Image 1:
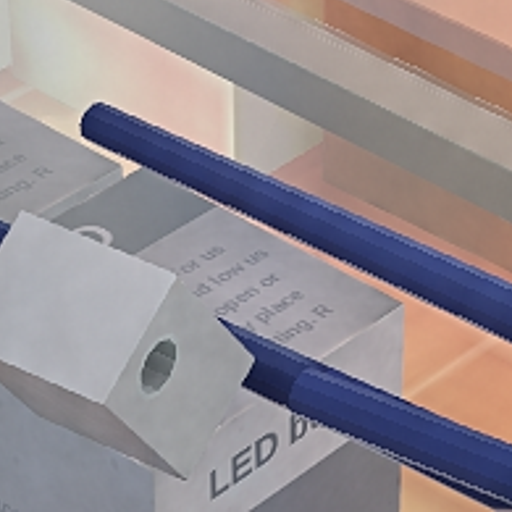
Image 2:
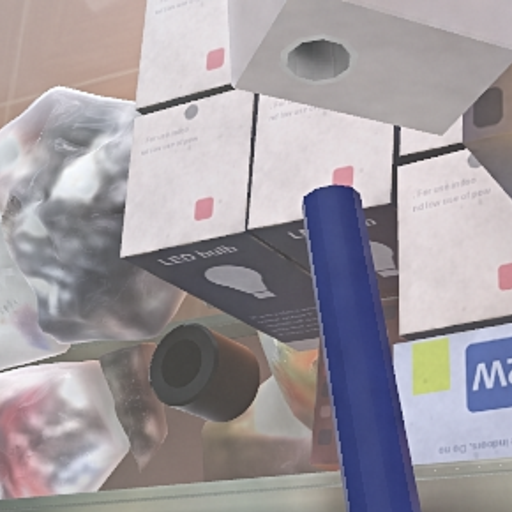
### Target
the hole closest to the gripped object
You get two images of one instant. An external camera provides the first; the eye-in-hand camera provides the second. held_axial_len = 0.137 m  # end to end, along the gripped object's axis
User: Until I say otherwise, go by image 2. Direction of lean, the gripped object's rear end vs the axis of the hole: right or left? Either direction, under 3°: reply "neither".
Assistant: right
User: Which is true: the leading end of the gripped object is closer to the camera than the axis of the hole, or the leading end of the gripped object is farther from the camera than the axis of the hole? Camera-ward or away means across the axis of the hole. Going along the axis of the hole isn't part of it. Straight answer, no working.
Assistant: closer
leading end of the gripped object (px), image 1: [301, 391]
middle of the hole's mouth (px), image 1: [158, 366]
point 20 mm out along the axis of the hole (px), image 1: [259, 409]
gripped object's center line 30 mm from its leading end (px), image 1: [466, 456]
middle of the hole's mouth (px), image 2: [318, 60]
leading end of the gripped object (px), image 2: [330, 200]
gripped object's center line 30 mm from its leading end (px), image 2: [367, 412]
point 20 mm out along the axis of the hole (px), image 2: [328, 180]
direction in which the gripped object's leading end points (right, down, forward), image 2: [-0.17, -0.93, 0.33]
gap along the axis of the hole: 26.3 mm
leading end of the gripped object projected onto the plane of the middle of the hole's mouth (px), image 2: [317, 36]
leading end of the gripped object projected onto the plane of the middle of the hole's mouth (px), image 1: [167, 334]
